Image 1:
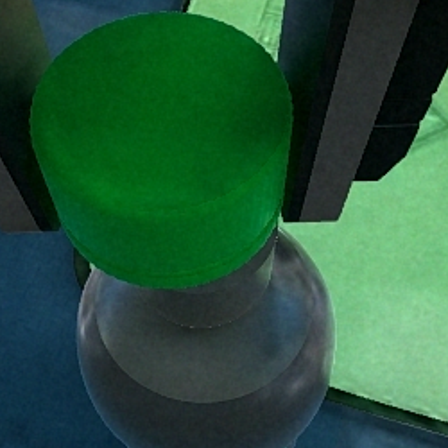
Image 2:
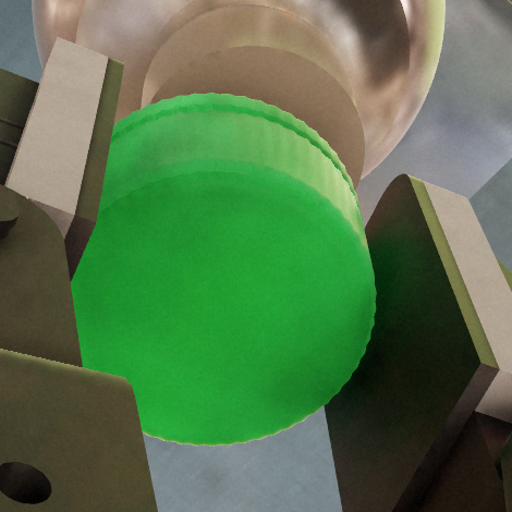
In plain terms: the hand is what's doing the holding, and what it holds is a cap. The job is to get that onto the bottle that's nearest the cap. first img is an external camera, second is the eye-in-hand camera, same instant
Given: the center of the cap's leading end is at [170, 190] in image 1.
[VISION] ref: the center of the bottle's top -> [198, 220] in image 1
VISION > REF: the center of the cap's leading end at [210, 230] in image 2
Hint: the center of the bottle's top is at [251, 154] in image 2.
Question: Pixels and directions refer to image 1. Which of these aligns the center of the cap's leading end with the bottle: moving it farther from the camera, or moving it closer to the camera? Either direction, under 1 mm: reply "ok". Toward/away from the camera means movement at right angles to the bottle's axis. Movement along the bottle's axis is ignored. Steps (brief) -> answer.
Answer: Image 1: leading end at [170, 190], bottle at [198, 220]
Image 2: leading end at [210, 230], bottle at [251, 154]
Let g be the gap along the axis, d the offset away from image 1's camera, and s the offset to the right in image 1
s ≈ -3.7 mm
In image 1 it looks 4.3 mm out along the axis: 0.51 g + 0.86 d + 0.03 s = 4.3
In image 2 it looks 7.4 mm out along the axis: 0.41 g - 0.83 d + 0.38 s = 7.4
Solving: g = 14.5 mm, d = -3.5 mm
=> Farther
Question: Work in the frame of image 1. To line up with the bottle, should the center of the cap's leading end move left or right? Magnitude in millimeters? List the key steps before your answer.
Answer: Leading end at [170, 190], bottle at [198, 220]
Gap along the axis ≈ 14.6 mm
Pushed straight on, it lands at [177, 241]
Its miss has a component of 23.3 px left
Scale that way ≈ 6.27 px/mm
Offset = 23.3 / 6.27 = 3.7 mm
=> Right, 3.7 mm
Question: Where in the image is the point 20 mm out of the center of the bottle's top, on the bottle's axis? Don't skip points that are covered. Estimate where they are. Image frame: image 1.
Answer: [193, 141]
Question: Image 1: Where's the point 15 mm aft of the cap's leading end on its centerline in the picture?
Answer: [161, 115]
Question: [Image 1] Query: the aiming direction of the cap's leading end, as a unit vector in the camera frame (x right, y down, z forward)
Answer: [0.03, 0.43, 0.90]
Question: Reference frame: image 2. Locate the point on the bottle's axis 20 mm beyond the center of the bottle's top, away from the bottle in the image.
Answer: [258, 237]
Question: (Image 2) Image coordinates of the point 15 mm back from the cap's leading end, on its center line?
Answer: [213, 304]
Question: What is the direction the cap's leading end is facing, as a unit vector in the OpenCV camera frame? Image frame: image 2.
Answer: [-0.05, -0.43, 0.90]
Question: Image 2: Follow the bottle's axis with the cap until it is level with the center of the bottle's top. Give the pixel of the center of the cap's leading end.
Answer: [209, 171]
